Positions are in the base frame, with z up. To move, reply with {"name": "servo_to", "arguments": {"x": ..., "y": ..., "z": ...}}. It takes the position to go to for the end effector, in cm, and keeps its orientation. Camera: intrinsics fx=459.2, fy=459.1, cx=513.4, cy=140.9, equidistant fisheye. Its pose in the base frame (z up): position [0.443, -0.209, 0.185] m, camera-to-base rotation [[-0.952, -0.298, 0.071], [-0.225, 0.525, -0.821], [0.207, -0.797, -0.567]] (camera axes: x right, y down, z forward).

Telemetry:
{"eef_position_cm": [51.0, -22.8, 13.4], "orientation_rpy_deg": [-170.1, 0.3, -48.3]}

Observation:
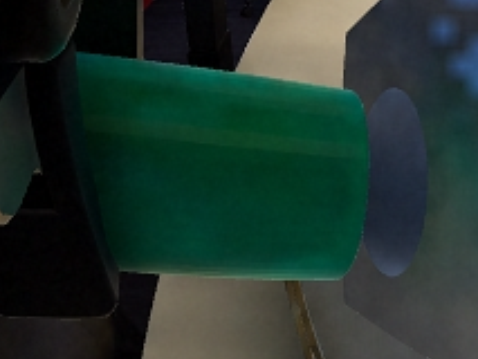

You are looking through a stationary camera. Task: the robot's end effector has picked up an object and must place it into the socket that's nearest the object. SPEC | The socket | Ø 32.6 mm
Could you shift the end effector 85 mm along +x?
{"name": "servo_to", "arguments": {"x": 59.5, "y": -22.8, "z": 13.4}}
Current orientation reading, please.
[-170.1, 0.3, -48.3]
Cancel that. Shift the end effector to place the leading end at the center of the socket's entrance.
{"name": "servo_to", "arguments": {"x": 50.4, "y": -23.3, "z": 13.3}}
